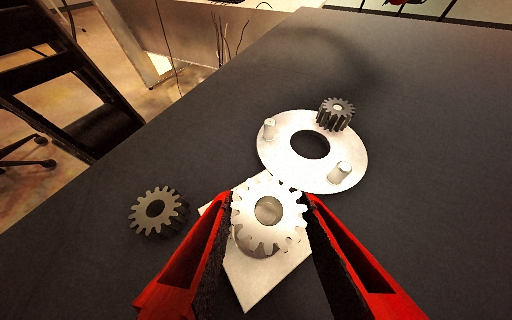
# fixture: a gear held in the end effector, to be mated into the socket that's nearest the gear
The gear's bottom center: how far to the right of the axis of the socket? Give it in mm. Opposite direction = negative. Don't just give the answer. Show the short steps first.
Bottom at [265, 213], socket at [259, 226]
Gap along the axis ≈ 27.9 mm
Pushed straight in, it lands at [263, 222]
Its miss has a component of 4.6 px to the right
Scale that way ≈ 1.2 px/mm
Offset = 4.6 / 1.2 = 3.8 mm
Answer: 3.8

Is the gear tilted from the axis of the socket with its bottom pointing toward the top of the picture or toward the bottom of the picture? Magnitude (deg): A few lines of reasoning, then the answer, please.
Bottom at [265, 213]
20 mm back along its center line: [268, 211]
If it were straight, that would be at [267, 203]
The difference has a component of 7.6 px toward the bottom of the picture
At about 1.73 px/mm, that's 7.6 / 1.73 = 4.4 mm
Its top leans asin(4.4 / 20) = 13° that way, so its bottom points toward the top of the picture
Answer: up, 13°

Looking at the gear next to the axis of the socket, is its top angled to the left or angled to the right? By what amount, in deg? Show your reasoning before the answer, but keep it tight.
Bottom at [265, 213]
20 mm back along its center line: [268, 211]
If it were straight, that would be at [267, 203]
The difference has a component of 0.2 px to the right
At about 1.73 px/mm, that's 0.2 / 1.73 = 0.1 mm
Its top leans asin(0.1 / 20) = 0° that way
Answer: 0°

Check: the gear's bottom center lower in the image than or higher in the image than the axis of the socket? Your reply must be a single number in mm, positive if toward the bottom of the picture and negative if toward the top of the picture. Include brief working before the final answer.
Bottom at [265, 213], socket at [259, 226]
Gap along the axis ≈ 27.9 mm
Pushed straight in, it lands at [263, 222]
Its miss has a component of 4.2 px toward the top of the picture
Scale that way ≈ 1.27 px/mm
Offset = 4.2 / 1.27 = 3.3 mm
Answer: -3.3

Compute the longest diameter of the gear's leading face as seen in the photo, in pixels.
65 px

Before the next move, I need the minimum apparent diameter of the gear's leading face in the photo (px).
61 px

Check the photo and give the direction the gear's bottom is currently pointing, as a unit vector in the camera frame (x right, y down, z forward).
[-0.01, 0.38, 0.93]

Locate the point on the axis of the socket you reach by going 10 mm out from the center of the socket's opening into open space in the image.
[259, 224]
